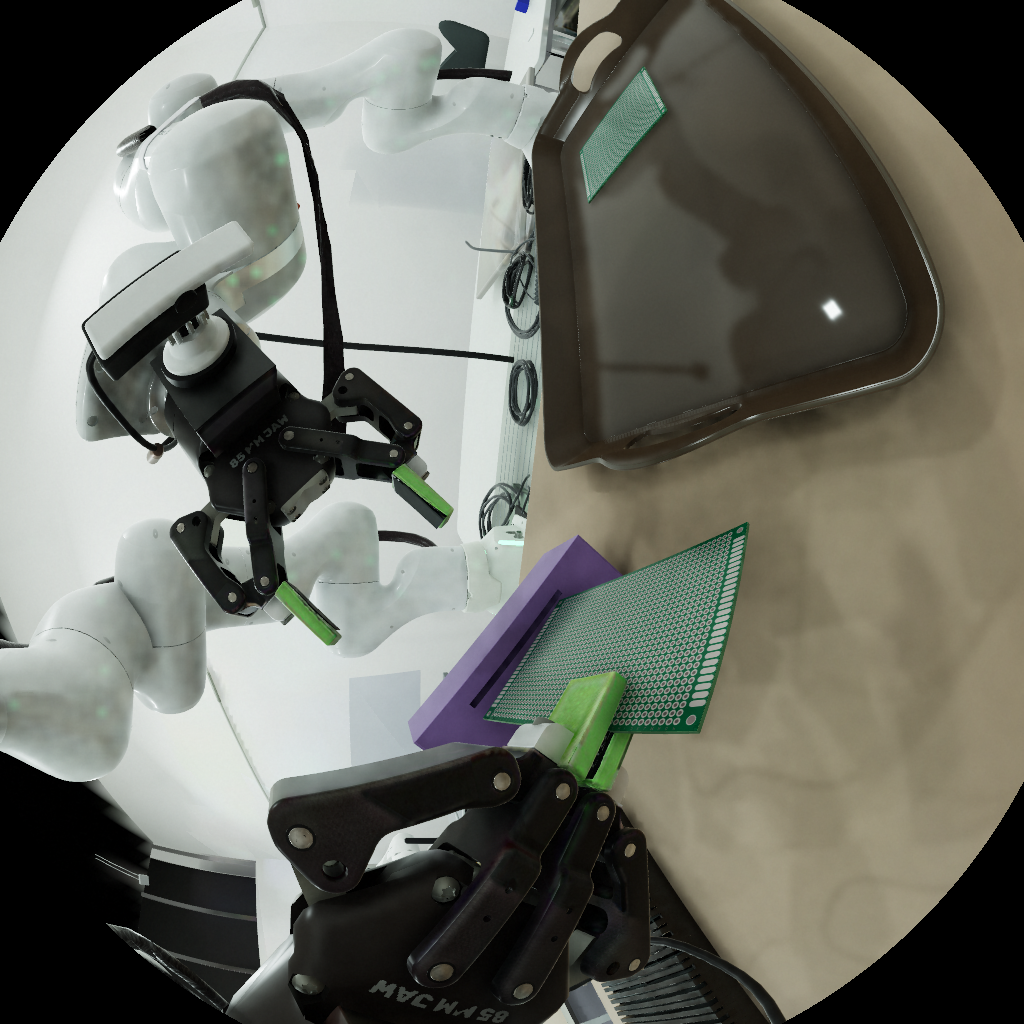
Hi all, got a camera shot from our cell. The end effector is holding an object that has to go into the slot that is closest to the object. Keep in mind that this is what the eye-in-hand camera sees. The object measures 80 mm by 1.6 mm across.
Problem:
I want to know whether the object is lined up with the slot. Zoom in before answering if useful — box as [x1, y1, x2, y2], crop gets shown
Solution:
[420, 450, 850, 880]
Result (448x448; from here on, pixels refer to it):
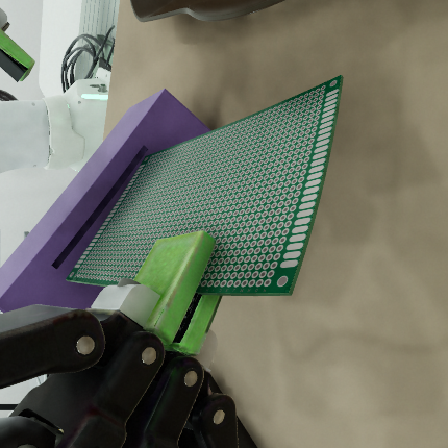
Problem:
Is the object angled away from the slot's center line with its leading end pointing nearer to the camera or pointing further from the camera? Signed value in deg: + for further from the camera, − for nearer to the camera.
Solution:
-10.9
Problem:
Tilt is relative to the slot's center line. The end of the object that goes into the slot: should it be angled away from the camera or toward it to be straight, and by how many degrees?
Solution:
Away from the camera, 10.9°
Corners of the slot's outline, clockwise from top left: x=143, y=144, x=148, y=149, x=56, y=269, x=51, y=265
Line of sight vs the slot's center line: 18.5°
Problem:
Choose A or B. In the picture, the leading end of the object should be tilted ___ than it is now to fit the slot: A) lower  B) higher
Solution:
B
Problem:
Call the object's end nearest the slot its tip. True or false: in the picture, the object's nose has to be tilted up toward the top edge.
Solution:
True
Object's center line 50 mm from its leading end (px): x=174, y=203
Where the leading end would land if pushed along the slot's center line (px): x=102, y=214
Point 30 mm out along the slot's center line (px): x=123, y=206
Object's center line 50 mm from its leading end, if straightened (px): x=153, y=218
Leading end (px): x=110, y=215
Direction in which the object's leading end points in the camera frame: [-0.48, 0.39, 0.79]
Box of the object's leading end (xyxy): [65, 156, 147, 281]
